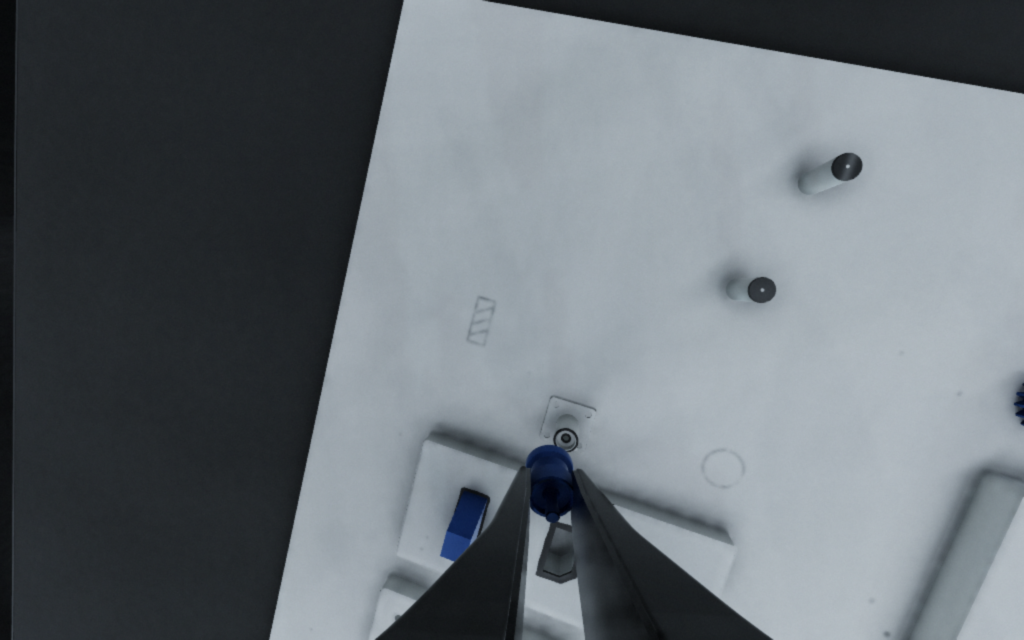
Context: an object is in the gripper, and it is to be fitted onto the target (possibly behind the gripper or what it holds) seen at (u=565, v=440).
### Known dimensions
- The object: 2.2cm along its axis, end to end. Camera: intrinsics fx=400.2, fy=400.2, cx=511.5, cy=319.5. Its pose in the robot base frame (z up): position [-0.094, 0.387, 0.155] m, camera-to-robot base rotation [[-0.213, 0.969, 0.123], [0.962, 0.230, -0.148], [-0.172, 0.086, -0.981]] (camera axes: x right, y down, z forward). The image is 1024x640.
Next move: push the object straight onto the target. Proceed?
Not yet. Tilt the object's tail end 8 degrees left and 9 degrees towards the camera, pivoting on its leading end. Move the object 4 mm right and 3 mm towards the camera. Then push it straight on.

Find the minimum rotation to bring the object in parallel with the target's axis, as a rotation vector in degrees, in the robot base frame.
[9, -8, 0]

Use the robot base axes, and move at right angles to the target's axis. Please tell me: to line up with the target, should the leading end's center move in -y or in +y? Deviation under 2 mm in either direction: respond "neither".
+y

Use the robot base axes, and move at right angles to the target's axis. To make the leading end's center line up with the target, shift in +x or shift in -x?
-x

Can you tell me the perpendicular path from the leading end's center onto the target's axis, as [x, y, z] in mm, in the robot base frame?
[-3.0, 3.9, 0.0]
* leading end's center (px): (549, 464)
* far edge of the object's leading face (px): (545, 484)
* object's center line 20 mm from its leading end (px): (552, 512)
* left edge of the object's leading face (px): (525, 462)
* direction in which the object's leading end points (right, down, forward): [0.05, -0.26, 0.97]
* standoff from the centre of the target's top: 14 mm
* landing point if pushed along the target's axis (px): (552, 445)
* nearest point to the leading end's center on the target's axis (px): (563, 459)
